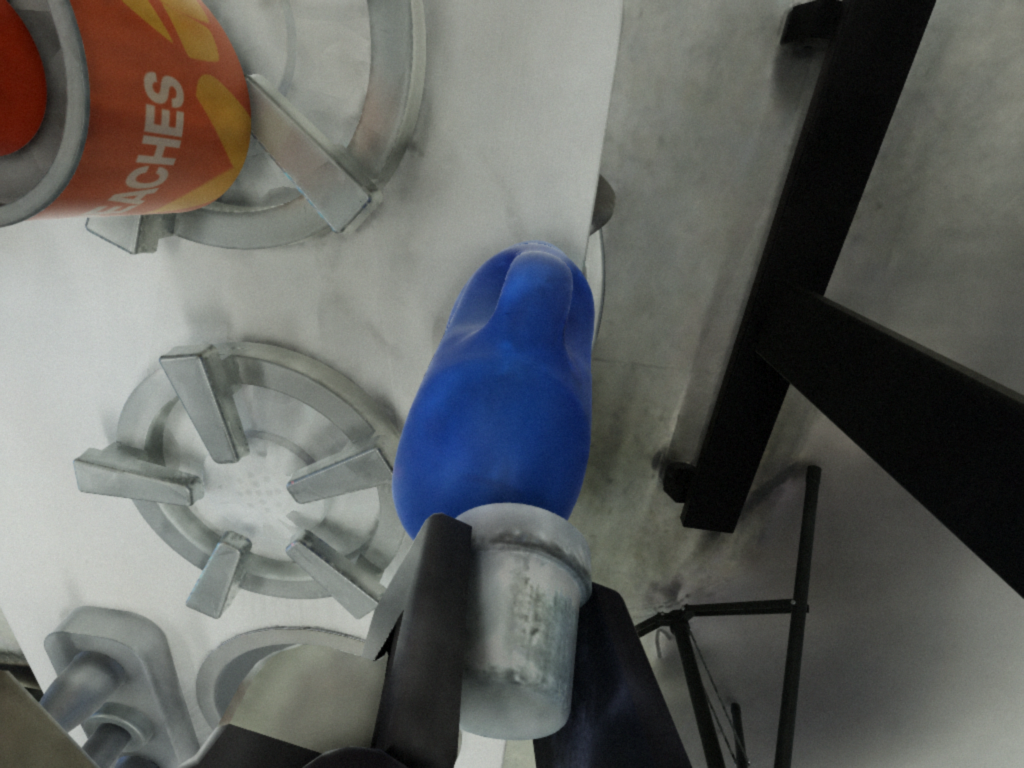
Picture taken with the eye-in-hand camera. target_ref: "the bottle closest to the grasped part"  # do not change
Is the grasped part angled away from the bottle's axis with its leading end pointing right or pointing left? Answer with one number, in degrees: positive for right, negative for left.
1
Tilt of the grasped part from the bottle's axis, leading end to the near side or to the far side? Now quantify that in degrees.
10 deg to the near side
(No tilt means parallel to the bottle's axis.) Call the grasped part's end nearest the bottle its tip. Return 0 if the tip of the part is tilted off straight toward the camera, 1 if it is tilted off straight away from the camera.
0
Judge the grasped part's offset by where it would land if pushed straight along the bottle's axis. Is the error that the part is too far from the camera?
Yes
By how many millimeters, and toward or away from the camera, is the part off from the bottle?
2.3 mm away from the camera.
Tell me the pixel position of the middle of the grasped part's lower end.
[515, 552]
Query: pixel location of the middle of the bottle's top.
[479, 519]
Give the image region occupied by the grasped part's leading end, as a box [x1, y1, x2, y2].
[443, 501, 590, 595]
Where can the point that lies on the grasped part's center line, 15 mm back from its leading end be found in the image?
[504, 639]
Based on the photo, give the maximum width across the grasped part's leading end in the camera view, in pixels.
149
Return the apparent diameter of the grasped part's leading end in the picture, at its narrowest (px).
93
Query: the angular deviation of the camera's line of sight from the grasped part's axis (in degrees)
54
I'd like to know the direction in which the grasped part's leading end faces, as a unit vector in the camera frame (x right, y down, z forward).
[0.11, -0.56, 0.82]
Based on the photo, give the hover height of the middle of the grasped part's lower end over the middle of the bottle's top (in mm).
4.1
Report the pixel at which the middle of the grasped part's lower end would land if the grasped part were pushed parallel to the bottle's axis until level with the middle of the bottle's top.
[517, 535]
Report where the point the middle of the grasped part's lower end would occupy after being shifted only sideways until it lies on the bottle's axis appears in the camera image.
[475, 535]
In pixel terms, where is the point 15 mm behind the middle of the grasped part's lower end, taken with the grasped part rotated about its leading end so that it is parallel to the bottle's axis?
[507, 629]
